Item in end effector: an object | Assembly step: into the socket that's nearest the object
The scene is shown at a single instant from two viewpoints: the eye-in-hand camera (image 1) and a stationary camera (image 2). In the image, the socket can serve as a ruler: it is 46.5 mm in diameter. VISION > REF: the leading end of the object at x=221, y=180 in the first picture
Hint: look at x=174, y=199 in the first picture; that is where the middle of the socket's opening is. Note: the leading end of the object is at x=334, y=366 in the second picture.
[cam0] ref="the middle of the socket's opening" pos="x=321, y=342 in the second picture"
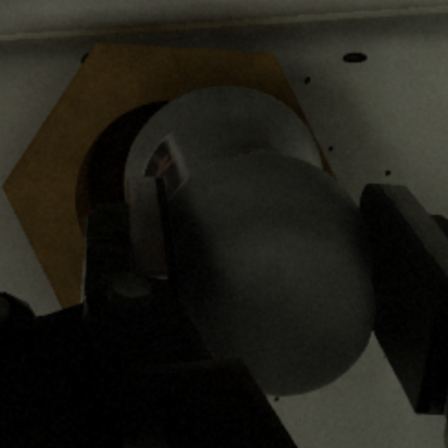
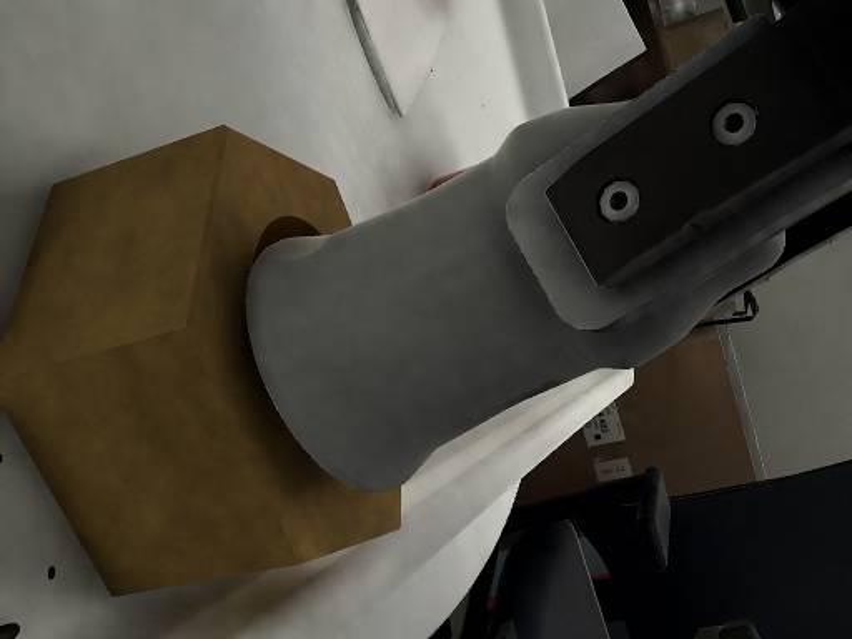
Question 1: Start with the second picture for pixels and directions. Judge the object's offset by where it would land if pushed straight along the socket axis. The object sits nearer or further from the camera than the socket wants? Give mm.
Nearer, 11 mm.

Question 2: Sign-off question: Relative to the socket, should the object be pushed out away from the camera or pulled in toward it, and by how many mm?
Out away from the camera, 11 mm

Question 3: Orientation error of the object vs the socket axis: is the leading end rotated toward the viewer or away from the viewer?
away

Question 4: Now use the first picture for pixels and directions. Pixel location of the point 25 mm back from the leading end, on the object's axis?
x=239, y=219

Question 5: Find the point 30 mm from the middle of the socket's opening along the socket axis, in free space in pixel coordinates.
x=174, y=221

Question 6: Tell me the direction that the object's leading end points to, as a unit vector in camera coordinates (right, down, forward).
[0.00, -0.23, 0.97]

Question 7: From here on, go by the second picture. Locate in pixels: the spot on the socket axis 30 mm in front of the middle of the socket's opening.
x=480, y=302

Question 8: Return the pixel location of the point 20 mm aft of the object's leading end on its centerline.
x=436, y=315

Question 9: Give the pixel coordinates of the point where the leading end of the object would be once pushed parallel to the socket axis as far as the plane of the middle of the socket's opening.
x=300, y=374

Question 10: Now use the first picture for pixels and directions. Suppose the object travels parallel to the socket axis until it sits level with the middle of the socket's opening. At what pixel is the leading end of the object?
x=220, y=177

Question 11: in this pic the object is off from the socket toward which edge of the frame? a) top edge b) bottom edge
a

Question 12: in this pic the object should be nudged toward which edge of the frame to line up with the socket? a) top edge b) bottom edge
b
